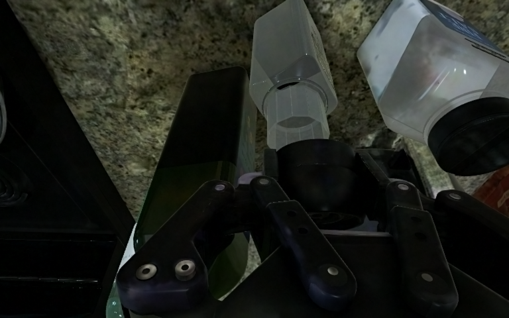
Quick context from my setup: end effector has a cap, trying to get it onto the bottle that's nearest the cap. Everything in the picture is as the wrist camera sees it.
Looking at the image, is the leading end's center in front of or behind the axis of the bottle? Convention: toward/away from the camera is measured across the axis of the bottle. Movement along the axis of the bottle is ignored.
in front
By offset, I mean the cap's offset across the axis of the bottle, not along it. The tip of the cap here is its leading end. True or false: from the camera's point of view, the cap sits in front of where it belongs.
True
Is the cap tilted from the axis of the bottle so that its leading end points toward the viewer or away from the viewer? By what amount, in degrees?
toward, 16.5°
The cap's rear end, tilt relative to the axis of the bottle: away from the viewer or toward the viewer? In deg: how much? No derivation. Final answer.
away, 16.5°
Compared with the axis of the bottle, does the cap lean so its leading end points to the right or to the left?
right
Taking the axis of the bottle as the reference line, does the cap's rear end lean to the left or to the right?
left
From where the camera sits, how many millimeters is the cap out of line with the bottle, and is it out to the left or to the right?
7.9 mm, to the right
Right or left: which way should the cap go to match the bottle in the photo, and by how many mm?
Left, 7.9 mm
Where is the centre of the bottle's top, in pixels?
(297,138)
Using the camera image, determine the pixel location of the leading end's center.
(312,158)
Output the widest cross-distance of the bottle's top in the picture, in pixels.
63 px
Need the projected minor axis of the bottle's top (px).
45 px
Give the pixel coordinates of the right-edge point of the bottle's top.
(329,134)
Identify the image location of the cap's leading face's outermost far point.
(314,173)
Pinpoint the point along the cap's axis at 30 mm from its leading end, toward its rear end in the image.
(316,207)
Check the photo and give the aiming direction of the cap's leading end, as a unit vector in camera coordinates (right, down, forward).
[0.02, -0.90, 0.44]
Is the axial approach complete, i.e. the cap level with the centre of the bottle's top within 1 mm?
no
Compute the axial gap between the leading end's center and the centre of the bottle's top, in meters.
0.0222 m
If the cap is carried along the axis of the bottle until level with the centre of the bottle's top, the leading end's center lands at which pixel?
(309,133)
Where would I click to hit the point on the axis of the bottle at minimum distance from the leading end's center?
(300,164)
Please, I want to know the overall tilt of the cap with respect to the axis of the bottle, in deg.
16.8°
